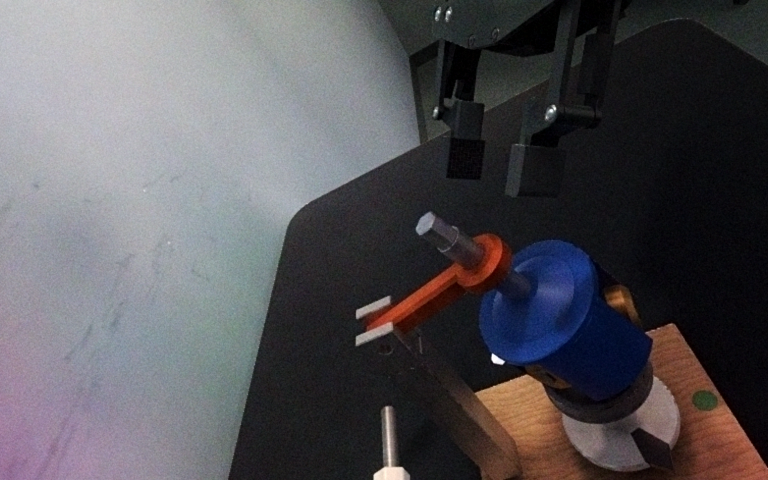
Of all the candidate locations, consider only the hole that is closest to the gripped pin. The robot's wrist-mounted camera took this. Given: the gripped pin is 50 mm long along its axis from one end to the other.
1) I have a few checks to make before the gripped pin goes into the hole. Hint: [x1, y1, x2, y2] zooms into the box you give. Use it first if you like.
[280, 290, 470, 480]
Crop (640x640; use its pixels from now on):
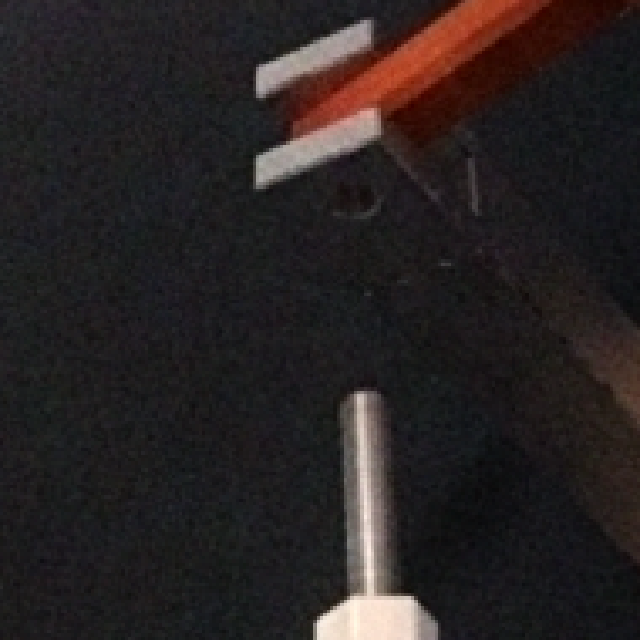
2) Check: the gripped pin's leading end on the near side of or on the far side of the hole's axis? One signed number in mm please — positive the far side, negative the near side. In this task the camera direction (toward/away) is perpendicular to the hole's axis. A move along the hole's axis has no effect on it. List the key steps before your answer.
Leading end at [364, 398], hole at [353, 201]
Gap along the axis ≈ 25.6 mm
Pushed straight in, it lands at [357, 234]
Its miss has a component of 33.4 px to the far side
Scale that way ≈ 4.47 px/mm
Offset = 33.4 / 4.47 = 7.5 mm
Answer: 7.5
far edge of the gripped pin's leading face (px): [364, 411]
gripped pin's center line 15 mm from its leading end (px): [370, 510]
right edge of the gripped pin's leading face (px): [387, 397]
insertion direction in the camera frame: [-0.03, -0.64, 0.77]
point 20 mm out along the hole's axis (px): [358, 327]
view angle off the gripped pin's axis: 59 degrees
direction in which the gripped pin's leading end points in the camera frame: [-0.04, -0.64, 0.76]
